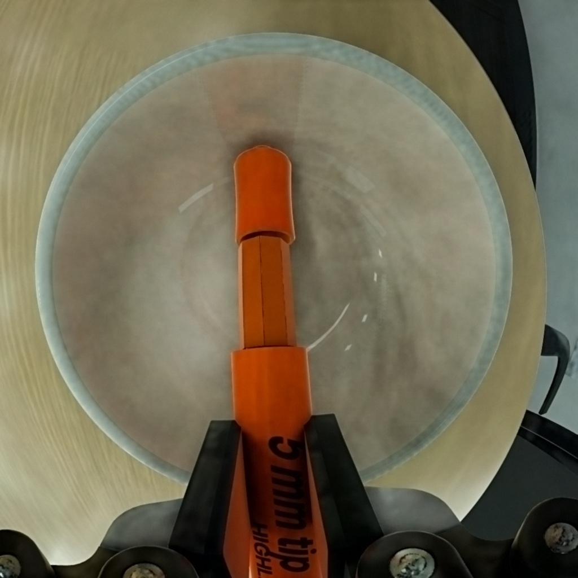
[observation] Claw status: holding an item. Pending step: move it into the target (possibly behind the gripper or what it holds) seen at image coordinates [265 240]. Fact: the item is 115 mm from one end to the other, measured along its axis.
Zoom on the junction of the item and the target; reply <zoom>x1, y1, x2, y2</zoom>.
<zoom>90, 150, 410, 470</zoom>
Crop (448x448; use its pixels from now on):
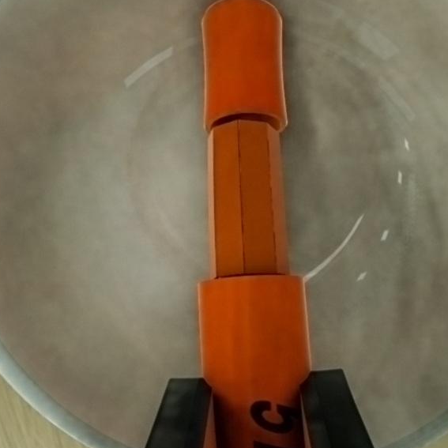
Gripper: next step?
Tilt the item's tail end 6° farther from the camera, pivoting on its leading end. Shift the item 8.6 mm farther from the camera. Then slide it straight in.
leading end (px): [243, 136]
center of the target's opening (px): [245, 127]
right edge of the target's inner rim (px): [281, 125]
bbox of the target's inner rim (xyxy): [210, 113, 280, 139]
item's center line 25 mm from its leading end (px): [249, 270]
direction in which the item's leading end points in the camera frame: [-0.07, -0.95, 0.31]
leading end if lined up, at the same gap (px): [246, 151]
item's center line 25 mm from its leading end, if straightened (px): [249, 271]
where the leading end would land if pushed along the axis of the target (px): [242, 110]
